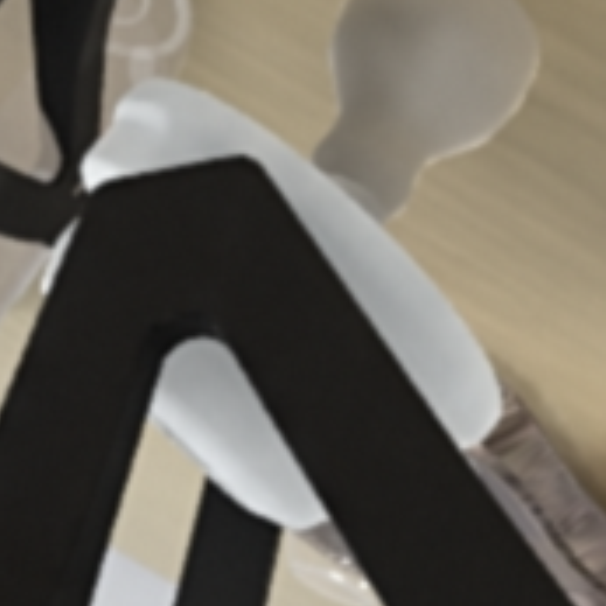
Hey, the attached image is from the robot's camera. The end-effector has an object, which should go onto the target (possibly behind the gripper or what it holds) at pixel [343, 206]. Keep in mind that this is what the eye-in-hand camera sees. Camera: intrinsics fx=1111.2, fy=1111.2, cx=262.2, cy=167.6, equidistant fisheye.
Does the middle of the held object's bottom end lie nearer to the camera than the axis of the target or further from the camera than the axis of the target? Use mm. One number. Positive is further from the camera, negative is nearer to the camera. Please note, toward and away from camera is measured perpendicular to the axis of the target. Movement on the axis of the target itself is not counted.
-2
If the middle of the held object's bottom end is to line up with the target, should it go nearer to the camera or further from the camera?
Further
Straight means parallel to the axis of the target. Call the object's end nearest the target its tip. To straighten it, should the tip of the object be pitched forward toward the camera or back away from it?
The tip should be pitched back away from the camera.
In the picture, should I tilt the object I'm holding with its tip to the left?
Yes
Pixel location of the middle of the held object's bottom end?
[313, 257]
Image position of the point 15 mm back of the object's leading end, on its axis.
[215, 360]
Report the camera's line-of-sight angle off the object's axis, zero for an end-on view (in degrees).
76°
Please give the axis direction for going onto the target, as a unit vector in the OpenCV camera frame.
[0.47, -0.74, 0.48]
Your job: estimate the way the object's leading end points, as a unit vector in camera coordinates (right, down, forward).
[0.68, -0.69, 0.26]
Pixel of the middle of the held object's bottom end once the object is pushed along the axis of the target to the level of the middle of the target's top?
[347, 198]
